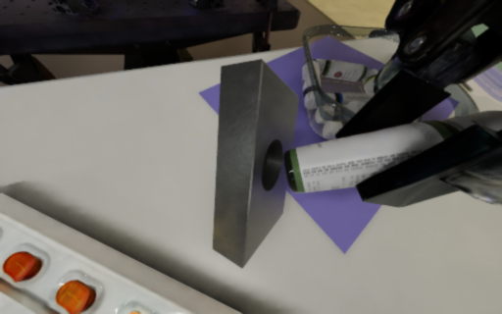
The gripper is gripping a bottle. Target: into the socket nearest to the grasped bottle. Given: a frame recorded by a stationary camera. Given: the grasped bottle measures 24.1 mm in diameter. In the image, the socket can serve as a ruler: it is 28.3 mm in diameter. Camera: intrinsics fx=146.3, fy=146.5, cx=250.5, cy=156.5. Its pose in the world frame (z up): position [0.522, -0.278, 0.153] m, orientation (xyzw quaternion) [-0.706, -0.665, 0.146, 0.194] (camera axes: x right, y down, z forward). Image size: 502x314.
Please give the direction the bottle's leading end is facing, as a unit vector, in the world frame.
[-0.03, -0.91, -0.42]
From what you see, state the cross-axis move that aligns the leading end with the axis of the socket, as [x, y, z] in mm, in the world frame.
[-0.2, -2.4, 5.2]
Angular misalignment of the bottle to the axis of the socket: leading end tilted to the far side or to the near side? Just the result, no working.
near side
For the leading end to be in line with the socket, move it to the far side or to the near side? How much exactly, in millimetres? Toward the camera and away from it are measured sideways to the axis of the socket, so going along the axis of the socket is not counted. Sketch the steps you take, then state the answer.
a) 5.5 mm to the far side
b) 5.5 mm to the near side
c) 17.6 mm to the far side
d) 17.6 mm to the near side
Leading end at (287, 171), socket at (273, 165)
Gap along the axis ≈ 6.7 mm
Pushed straight in, it lands at (276, 169)
Its miss has a component of 3.3 px to the far side
Scale that way ≈ 0.6 px/mm
Offset = 3.3 / 0.6 = 5.5 mm
So: b
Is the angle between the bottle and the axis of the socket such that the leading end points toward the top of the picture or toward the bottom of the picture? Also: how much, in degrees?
down, 23°
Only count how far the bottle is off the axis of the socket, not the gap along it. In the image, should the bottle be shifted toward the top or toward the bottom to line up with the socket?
Toward the top
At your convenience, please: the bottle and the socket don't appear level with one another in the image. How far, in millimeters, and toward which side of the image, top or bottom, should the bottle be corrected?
Toward the top, 1.9 mm
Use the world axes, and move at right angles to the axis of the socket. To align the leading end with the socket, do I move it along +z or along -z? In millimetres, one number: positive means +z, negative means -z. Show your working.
Move toward the bottom of the picture ≈ -1.9 mm, along [0.86, -0.25, -0.44]
Move to the far side ≈ -5.4 mm, along [-0.25, 0.53, -0.81]
z: -1.9 × -0.44 + -5.4 × -0.81 = 5.2 mm
So: 5.2
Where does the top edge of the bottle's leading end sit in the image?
(283, 152)
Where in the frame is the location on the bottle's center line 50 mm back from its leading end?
(400, 153)
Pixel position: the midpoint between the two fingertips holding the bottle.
(361, 167)
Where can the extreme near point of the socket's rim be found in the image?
(263, 162)
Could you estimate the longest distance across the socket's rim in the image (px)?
53 px
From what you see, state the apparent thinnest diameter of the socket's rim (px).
19 px
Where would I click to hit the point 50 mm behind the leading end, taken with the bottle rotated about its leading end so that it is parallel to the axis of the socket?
(414, 200)
